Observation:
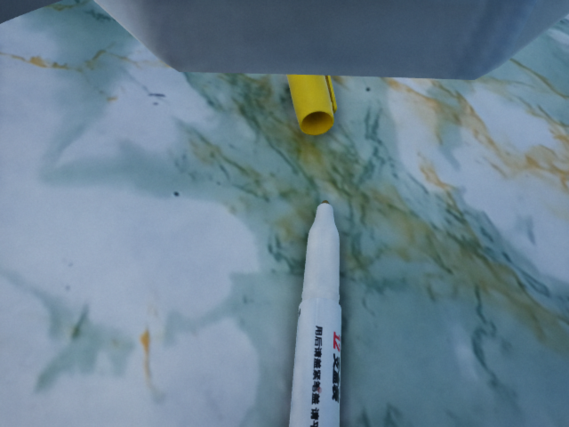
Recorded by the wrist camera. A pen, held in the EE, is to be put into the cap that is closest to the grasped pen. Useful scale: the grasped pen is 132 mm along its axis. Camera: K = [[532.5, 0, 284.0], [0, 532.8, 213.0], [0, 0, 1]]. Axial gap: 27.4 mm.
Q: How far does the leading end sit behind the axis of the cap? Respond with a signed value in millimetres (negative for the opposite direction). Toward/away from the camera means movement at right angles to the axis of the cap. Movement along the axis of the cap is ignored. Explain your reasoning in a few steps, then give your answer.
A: Leading end at (325, 200), cap at (316, 123)
Gap along the axis ≈ 27.4 mm
Pushed straight in, it lands at (309, 129)
Its miss has a component of 4.3 px away from the viewer
Scale that way ≈ 2.33 px/mm
Offset = 4.3 / 2.33 = 1.8 mm
So: 1.8

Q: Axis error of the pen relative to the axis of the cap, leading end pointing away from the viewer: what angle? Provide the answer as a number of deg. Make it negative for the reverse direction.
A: 4

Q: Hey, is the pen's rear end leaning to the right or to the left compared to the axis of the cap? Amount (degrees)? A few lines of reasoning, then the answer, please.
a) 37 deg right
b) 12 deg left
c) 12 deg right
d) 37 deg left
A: Leading end at (325, 200)
50 mm back along its center line: (316, 379)
If it were straight, that would be at (365, 380)
The difference has a component of 46.9 px to the left
At about 4.59 px/mm, that's 46.9 / 4.59 = 10.2 mm
Its rear end leans asin(10.2 / 50) = 12° that way, so its leading end points to the right
So: b

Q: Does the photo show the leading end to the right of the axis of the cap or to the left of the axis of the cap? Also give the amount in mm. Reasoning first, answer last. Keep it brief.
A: Leading end at (325, 200), cap at (316, 123)
Gap along the axis ≈ 27.4 mm
Pushed straight in, it lands at (309, 129)
Its miss has a component of 8.5 px to the left
Scale that way ≈ 3.32 px/mm
Offset = 8.5 / 3.32 = 2.6 mm
So: left, 2.6 mm

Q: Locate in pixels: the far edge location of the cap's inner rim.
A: (319, 133)

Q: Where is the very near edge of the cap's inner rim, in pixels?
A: (314, 112)

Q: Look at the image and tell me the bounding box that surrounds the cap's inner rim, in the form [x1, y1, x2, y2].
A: [301, 111, 332, 134]

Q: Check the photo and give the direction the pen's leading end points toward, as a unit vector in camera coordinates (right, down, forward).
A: [0.09, -0.79, 0.61]

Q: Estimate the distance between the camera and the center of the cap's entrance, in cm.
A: 16.3 cm
